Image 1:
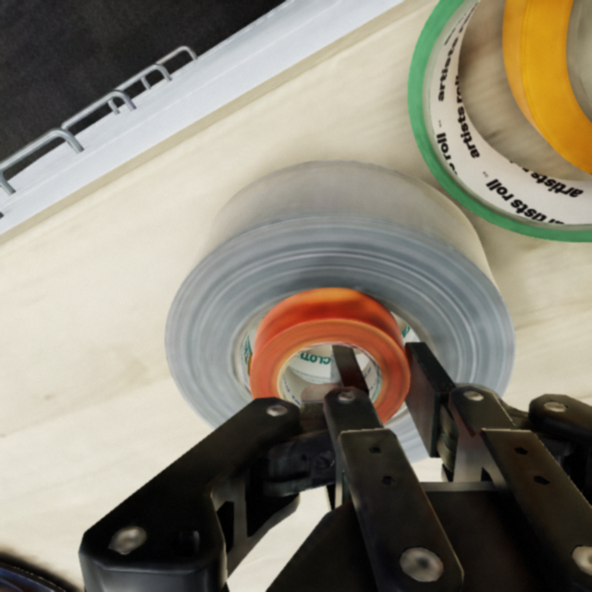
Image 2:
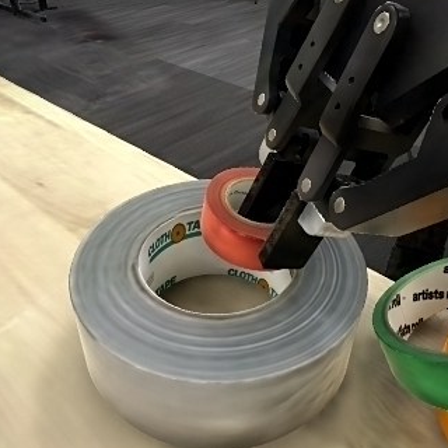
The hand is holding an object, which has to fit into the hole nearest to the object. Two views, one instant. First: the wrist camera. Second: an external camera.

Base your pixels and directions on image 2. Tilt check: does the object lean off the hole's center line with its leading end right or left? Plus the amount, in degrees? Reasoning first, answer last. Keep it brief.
Leading end at [254, 230]
10 mm back along its center line: [258, 214]
If it were straight, that would be at [255, 213]
The difference has a component of 3.0 px right
At about 2.12 px/mm, that's 3.0 / 2.12 = 1.4 mm
Its tail end leans asin(1.4 / 10) = 8° that way, so its leading end points left
=> left, 8°

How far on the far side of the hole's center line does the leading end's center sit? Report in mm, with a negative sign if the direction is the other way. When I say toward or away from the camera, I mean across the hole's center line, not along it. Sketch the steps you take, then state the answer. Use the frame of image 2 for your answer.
Image 2: leading end at [254, 230], hole at [218, 255]
Image 1: leading end at [327, 350], hole at [331, 370]
Let g be the gap along the axis, d the offset away from image 2's camera, and s the offset to the right in image 2
s ≈ 17.2 mm
In image 2 it looks 12.1 mm out along the axis: 0.75 g + 0.66 d - 0.03 s = 12.1
In image 1 it looks -1.9 mm across the axis (right is positive): -0.93 d + 0.36 s = -1.9
Solving: g = 9.2 mm, d = 8.7 mm
=> 8.7

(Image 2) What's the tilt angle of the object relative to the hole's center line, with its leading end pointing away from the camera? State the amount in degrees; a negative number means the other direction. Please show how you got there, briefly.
Leading end at [254, 230]
10 mm back along its center line: [258, 214]
If it were straight, that would be at [255, 213]
The difference has a component of 0.8 px closer to the camera
At about 1.26 px/mm, that's 0.8 / 1.26 = 0.6 mm
Its tail end leans asin(0.6 / 10) = 3° that way, so its leading end points farther from the camera
=> 3
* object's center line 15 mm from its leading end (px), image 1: [330, 377]
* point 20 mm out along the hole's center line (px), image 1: [329, 408]
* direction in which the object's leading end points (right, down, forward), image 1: [-0.01, -0.51, 0.86]
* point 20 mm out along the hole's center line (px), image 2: [218, 222]
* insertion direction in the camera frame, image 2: [0.01, 0.81, 0.59]
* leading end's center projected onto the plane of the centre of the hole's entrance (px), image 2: [253, 244]
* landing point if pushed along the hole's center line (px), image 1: [328, 333]
